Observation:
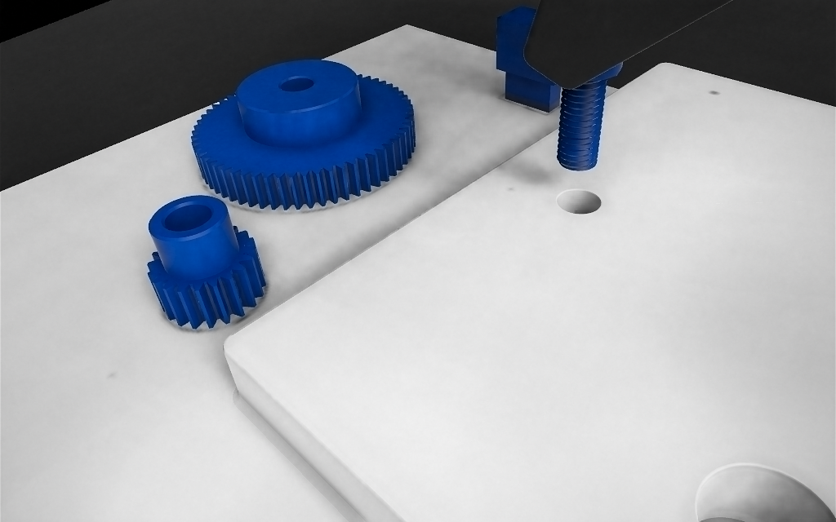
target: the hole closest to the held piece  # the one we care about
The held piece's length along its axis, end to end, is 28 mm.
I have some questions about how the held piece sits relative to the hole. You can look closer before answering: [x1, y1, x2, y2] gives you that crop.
[460, 50, 650, 240]
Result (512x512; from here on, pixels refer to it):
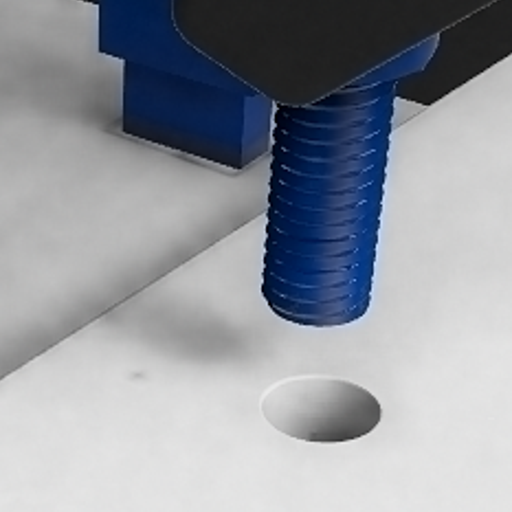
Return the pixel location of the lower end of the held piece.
[315, 298]
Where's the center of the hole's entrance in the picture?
[320, 407]
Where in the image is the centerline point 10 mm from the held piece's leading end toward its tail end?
[326, 180]
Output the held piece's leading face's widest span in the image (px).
109
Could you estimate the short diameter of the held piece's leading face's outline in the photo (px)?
57
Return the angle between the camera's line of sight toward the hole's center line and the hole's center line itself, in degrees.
56
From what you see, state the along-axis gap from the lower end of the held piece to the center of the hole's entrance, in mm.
9
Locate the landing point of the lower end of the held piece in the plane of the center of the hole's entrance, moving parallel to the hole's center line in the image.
[304, 390]
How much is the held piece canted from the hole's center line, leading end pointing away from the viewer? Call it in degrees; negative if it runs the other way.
1
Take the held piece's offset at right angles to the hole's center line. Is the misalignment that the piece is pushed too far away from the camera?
Yes
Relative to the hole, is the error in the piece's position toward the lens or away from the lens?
Away from the lens
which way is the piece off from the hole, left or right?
left
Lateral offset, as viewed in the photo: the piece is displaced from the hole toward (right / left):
Left
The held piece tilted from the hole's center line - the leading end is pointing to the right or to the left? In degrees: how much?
1 degree right
